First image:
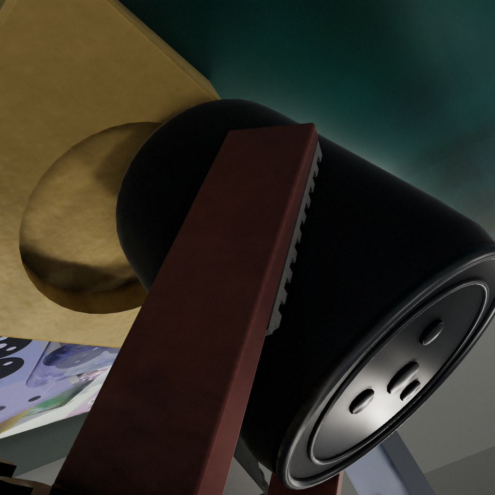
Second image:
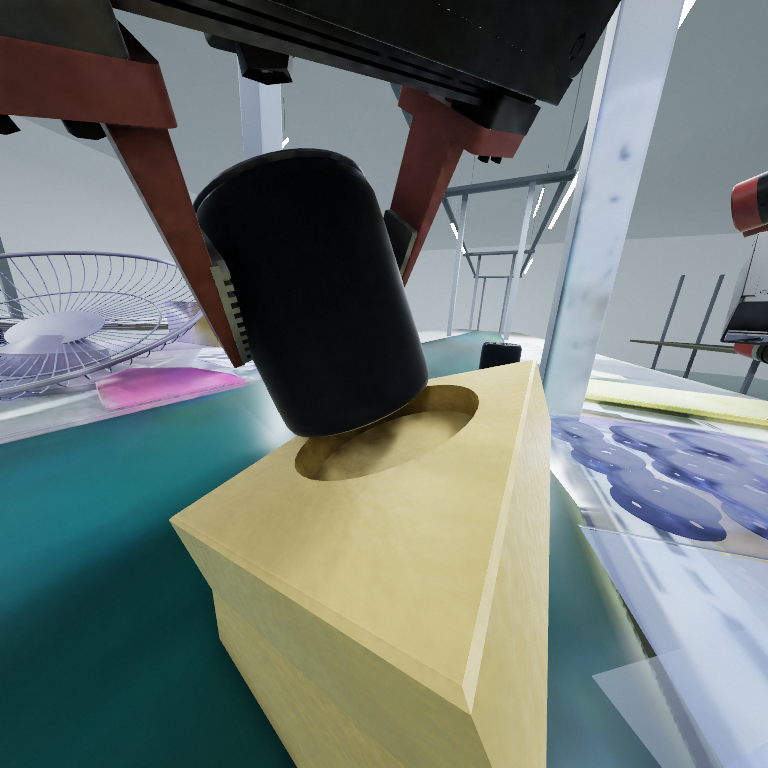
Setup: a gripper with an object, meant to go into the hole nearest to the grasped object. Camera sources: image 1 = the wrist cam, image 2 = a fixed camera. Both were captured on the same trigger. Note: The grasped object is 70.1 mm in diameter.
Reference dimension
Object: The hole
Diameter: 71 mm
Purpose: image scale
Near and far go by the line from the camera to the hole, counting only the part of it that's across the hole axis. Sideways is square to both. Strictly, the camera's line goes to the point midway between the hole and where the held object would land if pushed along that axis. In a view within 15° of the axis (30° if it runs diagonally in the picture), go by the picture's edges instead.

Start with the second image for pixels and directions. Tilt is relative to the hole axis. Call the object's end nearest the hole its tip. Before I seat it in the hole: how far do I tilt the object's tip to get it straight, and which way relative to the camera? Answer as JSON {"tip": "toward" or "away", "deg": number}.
{"tip": "toward", "deg": 4}
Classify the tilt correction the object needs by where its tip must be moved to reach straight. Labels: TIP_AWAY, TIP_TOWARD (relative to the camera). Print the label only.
TIP_TOWARD
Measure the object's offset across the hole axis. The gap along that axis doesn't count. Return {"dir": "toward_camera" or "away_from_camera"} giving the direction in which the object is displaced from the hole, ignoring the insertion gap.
{"dir": "away_from_camera"}
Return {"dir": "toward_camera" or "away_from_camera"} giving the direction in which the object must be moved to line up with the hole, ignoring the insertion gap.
{"dir": "toward_camera"}
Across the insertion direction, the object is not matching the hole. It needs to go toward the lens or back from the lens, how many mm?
Toward the lens, 25.4 mm.
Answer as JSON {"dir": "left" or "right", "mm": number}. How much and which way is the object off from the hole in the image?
{"dir": "left", "mm": 6.2}
